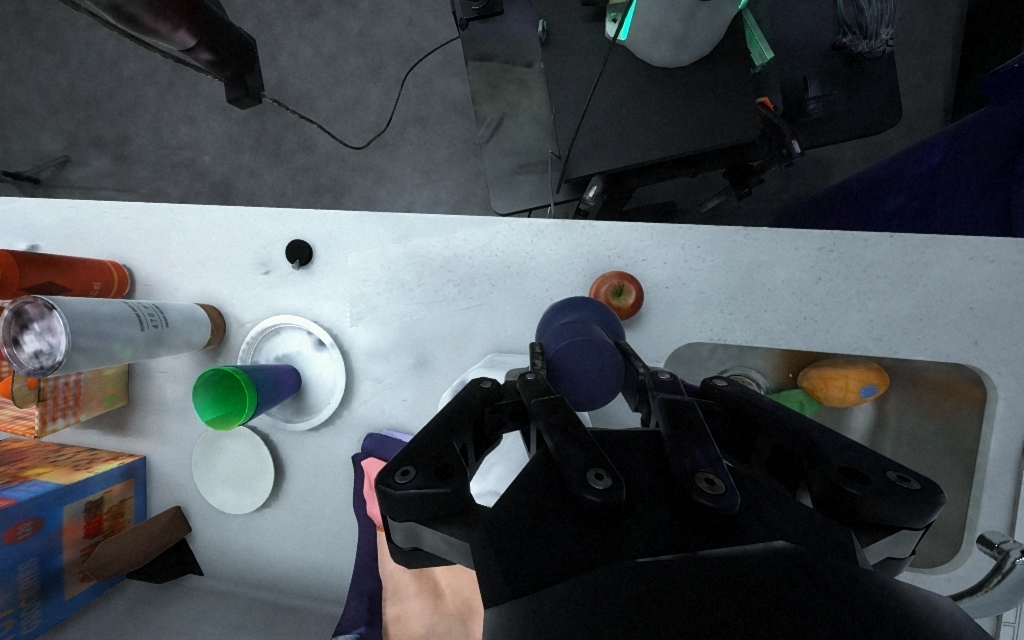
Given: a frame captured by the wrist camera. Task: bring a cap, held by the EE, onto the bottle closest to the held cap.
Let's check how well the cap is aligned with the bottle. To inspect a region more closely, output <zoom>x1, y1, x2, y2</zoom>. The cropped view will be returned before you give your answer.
<zoom>480, 270, 650, 440</zoom>
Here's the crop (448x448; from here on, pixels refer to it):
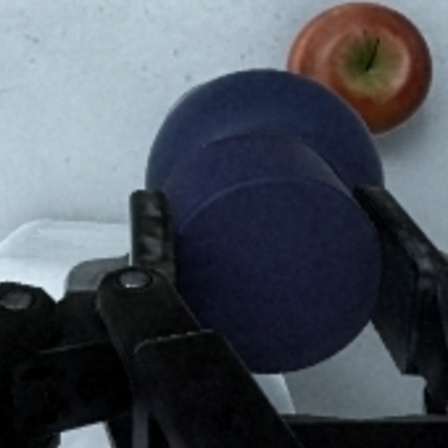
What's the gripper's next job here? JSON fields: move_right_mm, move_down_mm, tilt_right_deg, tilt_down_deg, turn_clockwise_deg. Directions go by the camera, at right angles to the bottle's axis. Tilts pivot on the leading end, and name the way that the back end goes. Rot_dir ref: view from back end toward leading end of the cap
{"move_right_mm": 10.1, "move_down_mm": 0.2, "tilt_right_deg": -5, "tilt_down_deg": -15, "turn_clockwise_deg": 0}
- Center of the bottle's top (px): (281, 207)
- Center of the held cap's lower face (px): (249, 221)
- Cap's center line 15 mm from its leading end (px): (261, 251)
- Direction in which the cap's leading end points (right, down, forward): [0.03, -0.30, 0.95]
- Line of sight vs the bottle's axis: 11°
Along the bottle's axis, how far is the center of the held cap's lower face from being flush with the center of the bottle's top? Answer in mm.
Hard to tell when looking along the axis: probably 8 to 29 mm. A side view would settle it.
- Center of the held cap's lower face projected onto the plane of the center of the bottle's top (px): (240, 206)
